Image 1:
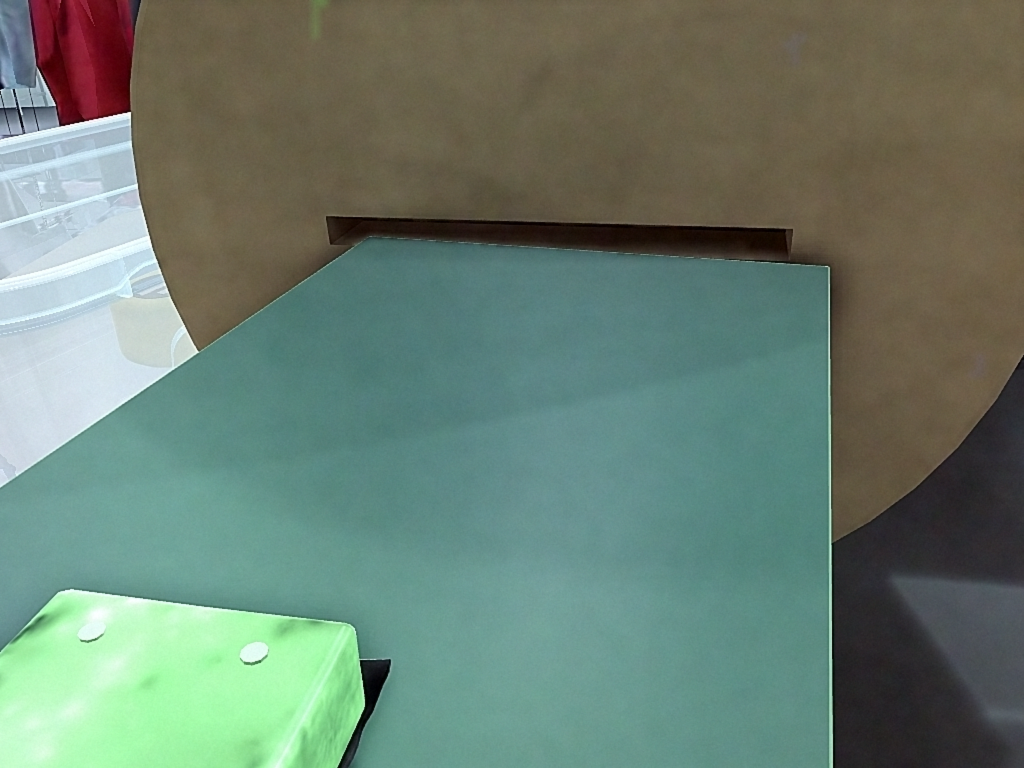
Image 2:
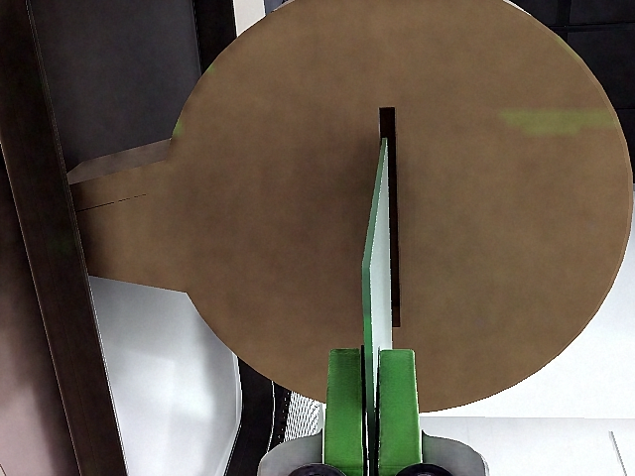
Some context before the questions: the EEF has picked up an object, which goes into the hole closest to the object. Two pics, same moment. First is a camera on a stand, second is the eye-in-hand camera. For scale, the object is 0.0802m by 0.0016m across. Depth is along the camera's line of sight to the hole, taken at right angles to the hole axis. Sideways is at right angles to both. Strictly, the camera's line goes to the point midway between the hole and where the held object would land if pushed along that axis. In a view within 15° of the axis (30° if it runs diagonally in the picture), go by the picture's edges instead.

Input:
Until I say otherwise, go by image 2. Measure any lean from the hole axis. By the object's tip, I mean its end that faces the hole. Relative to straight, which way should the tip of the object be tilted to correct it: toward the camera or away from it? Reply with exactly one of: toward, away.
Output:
toward

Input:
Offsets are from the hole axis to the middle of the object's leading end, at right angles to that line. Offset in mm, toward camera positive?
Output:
-7 mm

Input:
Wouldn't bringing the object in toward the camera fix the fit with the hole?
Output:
Yes
